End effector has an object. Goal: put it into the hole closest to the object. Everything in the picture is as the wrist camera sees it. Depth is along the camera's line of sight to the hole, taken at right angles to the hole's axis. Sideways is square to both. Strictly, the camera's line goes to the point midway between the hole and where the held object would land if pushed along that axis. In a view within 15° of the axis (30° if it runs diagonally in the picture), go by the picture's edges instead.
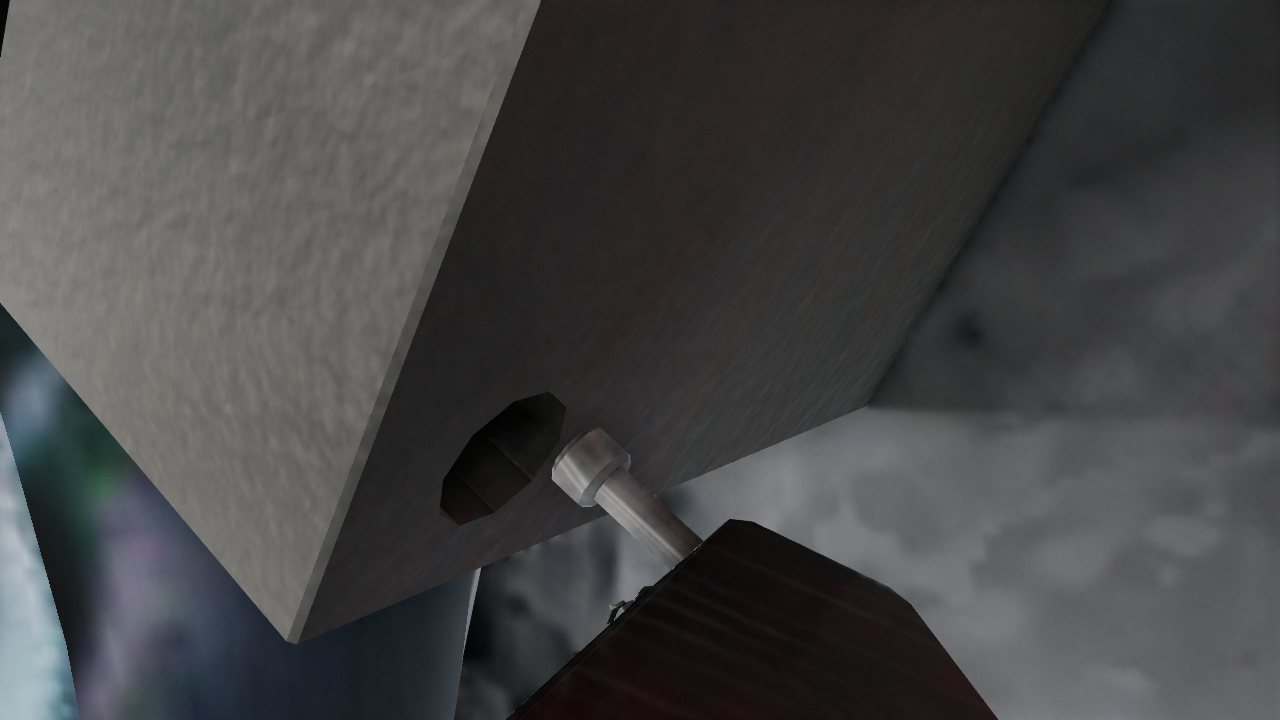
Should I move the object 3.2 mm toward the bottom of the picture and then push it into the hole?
Not yet. Swing the object's tail end 8 degrees toward the viewer, pivoting on its leading end. Then make that move, and push it straight in.
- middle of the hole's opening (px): (504, 459)
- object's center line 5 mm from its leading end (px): (634, 507)
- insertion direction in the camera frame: [-0.69, -0.59, 0.42]
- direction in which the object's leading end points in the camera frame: [-0.72, -0.63, 0.28]
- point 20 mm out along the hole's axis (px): (749, 696)
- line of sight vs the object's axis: 74 degrees
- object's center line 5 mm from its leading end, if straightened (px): (632, 505)
